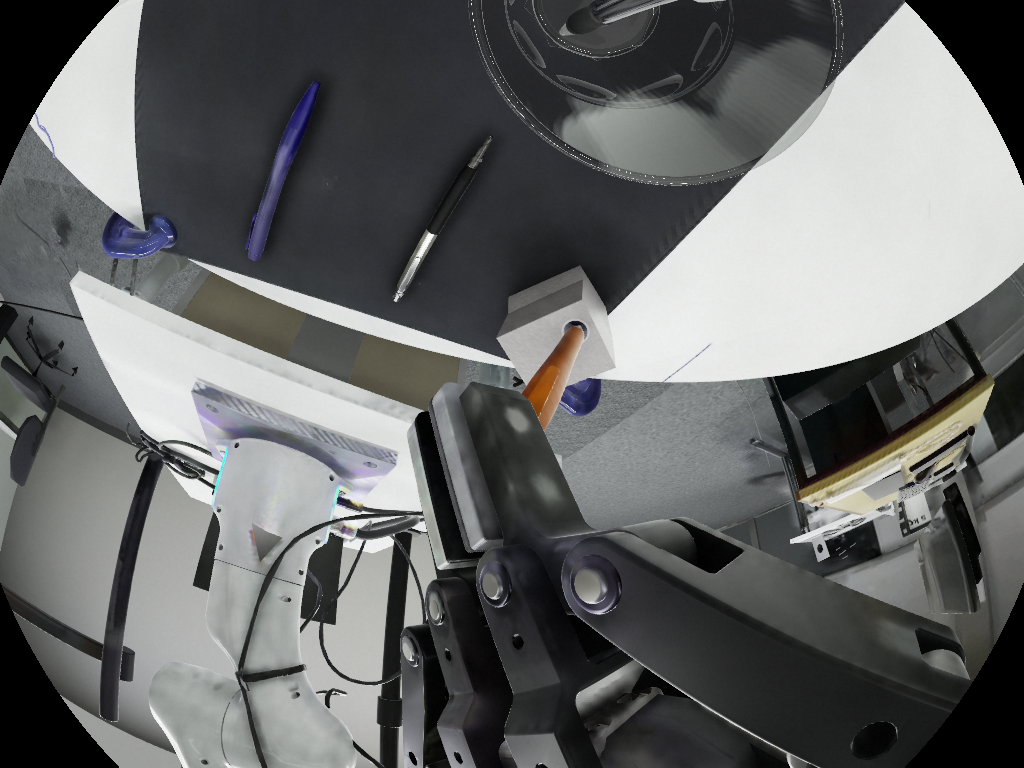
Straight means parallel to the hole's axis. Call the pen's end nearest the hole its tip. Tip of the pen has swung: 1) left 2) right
2

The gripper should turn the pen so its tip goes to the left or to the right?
So the tip goes to the left.

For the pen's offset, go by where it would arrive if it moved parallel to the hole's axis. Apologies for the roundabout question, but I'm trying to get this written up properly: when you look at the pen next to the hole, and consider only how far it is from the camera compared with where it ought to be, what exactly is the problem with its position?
It's too close to the camera

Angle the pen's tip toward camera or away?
toward

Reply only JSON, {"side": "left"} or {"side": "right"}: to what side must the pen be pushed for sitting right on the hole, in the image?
{"side": "left"}

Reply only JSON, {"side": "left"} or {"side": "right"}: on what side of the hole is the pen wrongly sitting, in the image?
{"side": "right"}
